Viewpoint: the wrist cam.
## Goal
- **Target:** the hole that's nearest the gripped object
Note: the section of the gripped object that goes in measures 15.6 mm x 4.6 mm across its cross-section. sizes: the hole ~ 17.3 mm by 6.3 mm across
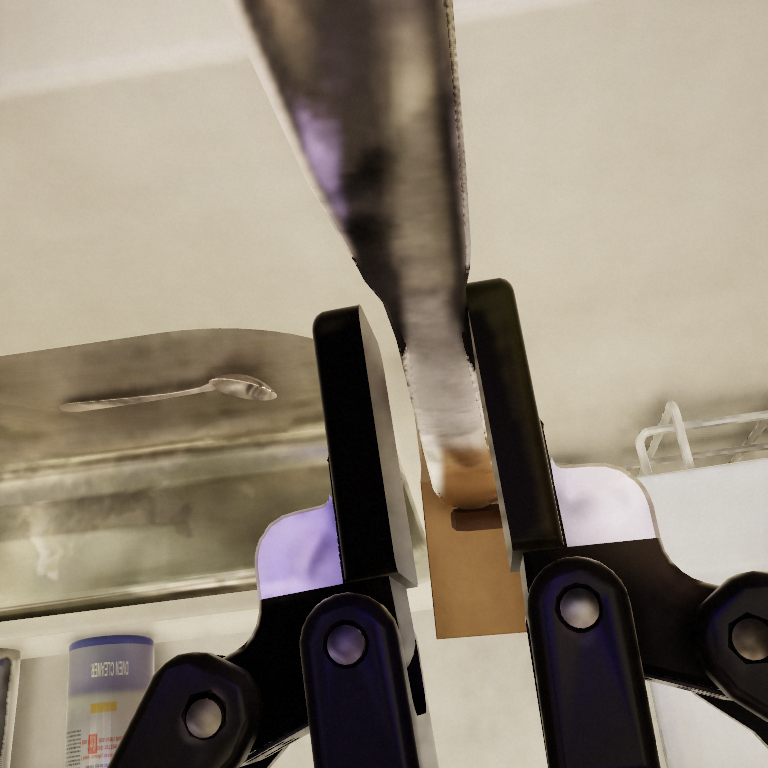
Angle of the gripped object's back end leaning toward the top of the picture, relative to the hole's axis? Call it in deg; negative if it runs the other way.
29
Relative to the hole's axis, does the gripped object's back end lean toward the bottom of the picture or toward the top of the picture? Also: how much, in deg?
29 degrees up
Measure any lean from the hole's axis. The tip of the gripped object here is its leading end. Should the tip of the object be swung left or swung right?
It should be swung left.
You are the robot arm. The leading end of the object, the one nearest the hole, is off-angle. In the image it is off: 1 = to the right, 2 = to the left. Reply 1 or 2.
1
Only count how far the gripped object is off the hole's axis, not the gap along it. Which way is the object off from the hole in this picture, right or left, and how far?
Left, 3.4 mm
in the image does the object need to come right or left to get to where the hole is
right
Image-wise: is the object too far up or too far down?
Too far up
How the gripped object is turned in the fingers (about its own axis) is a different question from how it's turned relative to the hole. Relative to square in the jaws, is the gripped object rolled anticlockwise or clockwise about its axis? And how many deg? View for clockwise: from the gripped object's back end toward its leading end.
3 degrees clockwise
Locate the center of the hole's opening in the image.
[485, 517]
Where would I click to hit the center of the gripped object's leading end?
[472, 502]
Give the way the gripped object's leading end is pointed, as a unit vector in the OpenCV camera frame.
[0.15, 0.37, 0.92]
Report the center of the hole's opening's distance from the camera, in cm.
23.1 cm
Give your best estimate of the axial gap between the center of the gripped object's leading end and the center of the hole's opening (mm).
3.9
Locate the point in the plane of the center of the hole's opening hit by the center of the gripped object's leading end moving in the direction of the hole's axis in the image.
[472, 498]
